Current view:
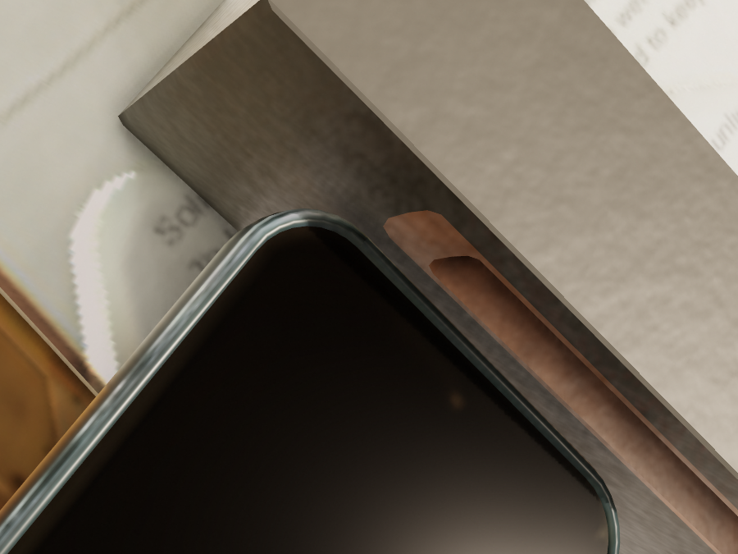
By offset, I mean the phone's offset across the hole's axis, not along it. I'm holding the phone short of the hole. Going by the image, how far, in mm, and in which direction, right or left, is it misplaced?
27.3 mm, left

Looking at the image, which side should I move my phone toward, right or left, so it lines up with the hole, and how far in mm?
Right, 27.3 mm

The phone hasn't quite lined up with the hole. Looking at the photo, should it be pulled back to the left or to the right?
It should be pulled back to the right.

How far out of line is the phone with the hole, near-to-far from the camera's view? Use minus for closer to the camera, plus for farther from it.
-2.1 mm

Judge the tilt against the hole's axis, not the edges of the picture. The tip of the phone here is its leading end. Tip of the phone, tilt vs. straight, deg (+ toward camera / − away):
-5°

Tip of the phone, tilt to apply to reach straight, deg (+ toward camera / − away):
5°

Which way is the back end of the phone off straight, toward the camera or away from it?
Toward the camera, by 5°.
